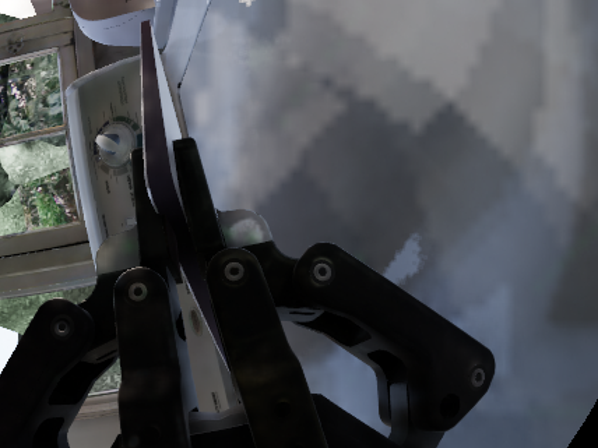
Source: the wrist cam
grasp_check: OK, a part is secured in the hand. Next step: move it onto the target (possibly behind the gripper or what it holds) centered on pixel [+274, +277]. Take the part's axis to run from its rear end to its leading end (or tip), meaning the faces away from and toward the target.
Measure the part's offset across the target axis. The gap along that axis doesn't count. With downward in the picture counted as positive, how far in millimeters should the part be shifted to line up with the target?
+34.9 mm
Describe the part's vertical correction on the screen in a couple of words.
Move it down
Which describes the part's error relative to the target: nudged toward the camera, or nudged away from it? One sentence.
It's nudged away from the camera.
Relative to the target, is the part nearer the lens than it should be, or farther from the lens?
Farther
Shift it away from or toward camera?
Toward
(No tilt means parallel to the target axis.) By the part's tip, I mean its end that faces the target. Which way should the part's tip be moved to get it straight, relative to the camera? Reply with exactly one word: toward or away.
away
